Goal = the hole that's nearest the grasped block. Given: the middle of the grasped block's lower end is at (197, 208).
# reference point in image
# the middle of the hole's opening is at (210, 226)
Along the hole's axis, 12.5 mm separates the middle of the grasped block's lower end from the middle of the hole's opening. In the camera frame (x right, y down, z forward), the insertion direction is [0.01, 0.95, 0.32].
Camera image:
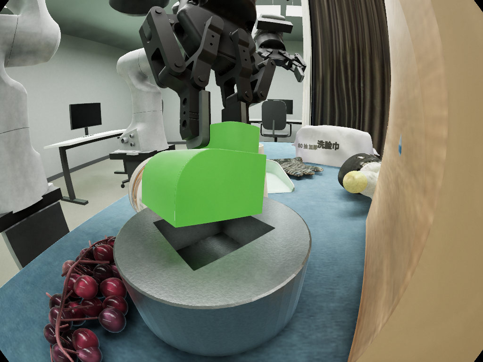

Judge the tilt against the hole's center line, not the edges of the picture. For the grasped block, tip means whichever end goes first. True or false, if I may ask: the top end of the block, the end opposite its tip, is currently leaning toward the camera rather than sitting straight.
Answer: False

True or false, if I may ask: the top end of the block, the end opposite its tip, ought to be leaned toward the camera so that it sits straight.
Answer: True

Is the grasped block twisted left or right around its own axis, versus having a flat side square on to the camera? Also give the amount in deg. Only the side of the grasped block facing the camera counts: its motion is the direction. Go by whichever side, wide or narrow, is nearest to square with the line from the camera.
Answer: Right, 31°

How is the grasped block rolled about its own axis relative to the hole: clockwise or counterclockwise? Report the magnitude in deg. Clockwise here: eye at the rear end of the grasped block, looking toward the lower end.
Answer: Counterclockwise, 1°

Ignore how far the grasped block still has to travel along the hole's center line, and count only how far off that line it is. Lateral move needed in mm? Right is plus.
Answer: 7 mm

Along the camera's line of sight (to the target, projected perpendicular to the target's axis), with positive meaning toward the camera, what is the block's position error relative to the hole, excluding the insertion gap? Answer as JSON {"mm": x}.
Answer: {"mm": -4}

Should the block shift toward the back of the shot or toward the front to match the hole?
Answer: Toward the front

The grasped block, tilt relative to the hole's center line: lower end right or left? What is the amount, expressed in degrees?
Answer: Left, 7°
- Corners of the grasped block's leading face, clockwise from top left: (141, 202), (209, 197), (262, 213), (175, 227)
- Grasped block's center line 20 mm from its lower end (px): (198, 178)
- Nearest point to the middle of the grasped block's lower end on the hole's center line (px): (208, 210)
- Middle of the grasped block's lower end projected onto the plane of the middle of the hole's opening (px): (199, 224)
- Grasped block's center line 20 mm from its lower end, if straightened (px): (195, 180)
